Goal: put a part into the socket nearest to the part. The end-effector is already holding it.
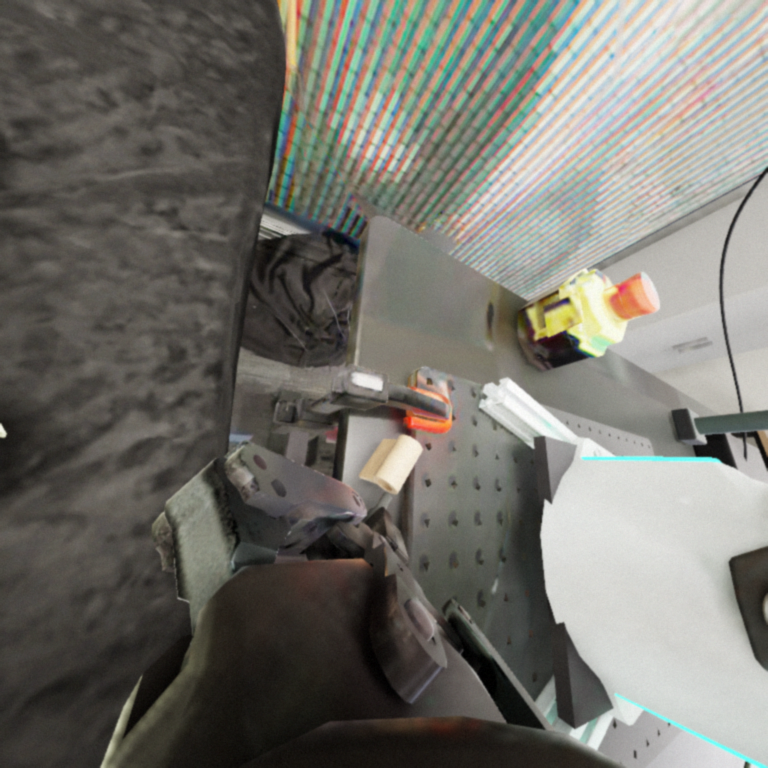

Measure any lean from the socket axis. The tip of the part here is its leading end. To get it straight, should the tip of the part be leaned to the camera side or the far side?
Lean it 6° to the camera side.
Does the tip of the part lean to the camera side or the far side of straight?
It leans to the far side, by 6°.
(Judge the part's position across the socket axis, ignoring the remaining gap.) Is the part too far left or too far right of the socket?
right
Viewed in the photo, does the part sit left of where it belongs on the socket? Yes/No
No
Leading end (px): (387,495)
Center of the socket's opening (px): (384,485)
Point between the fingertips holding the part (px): (379,530)
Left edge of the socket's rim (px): (377,480)
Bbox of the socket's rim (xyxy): [377, 480, 392, 490]
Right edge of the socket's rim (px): (391,490)
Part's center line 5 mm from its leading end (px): (383,502)
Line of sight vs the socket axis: 75 degrees
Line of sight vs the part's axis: 70 degrees
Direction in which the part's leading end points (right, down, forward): [0.50, -0.61, 0.61]
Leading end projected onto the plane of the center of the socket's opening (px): (390,490)
